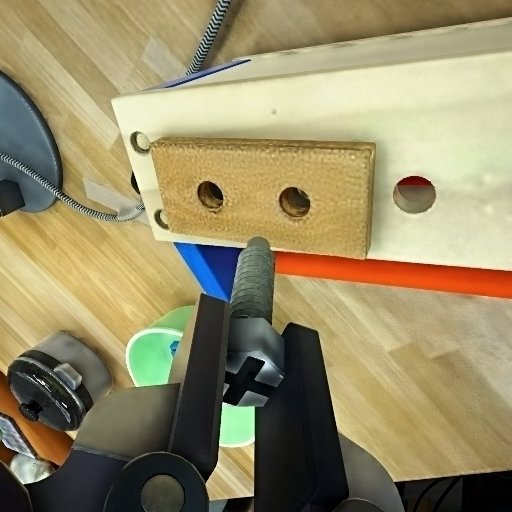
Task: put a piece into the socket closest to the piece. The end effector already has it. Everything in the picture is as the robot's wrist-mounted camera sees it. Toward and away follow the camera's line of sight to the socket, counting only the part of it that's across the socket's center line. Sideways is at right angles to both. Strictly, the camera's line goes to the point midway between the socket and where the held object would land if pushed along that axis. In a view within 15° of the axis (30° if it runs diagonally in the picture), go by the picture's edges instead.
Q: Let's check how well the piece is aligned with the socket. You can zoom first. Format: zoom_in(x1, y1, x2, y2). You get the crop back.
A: zoom_in(140, 180, 340, 380)
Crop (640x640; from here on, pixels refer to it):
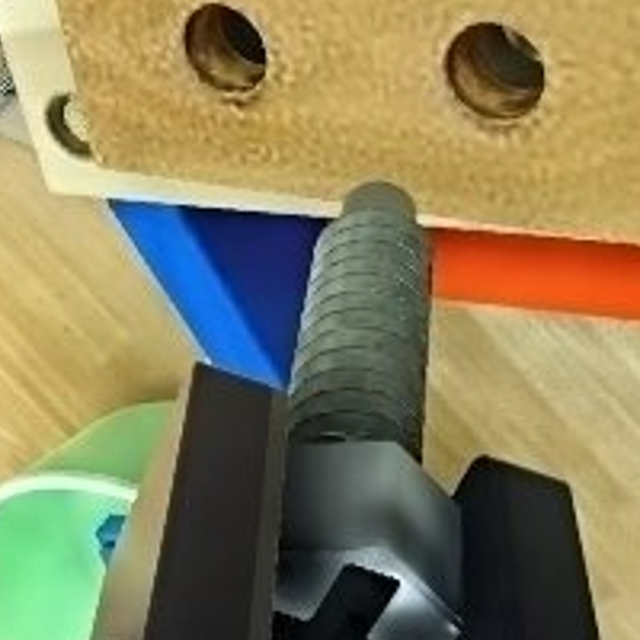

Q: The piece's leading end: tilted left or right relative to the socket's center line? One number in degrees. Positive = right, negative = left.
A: -18

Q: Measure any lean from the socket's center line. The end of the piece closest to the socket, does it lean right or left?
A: It leans left.

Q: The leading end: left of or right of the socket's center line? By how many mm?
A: 0 mm

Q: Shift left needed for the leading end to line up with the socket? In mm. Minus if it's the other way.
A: 0

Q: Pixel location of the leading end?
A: [379, 210]

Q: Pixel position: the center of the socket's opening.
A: [493, 73]

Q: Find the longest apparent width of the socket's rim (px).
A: 105

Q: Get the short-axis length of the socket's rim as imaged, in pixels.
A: 89

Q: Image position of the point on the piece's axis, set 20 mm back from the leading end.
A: [363, 341]

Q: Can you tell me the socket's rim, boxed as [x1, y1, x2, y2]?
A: [445, 24, 543, 120]

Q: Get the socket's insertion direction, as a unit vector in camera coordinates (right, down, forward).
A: [0.42, -0.51, 0.76]

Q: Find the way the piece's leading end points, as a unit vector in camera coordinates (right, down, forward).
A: [0.07, -0.57, 0.82]

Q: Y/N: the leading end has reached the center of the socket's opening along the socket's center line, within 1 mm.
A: no

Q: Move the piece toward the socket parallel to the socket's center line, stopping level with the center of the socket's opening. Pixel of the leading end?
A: [497, 71]

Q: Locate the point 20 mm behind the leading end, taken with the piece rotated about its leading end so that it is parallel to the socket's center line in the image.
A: [283, 324]
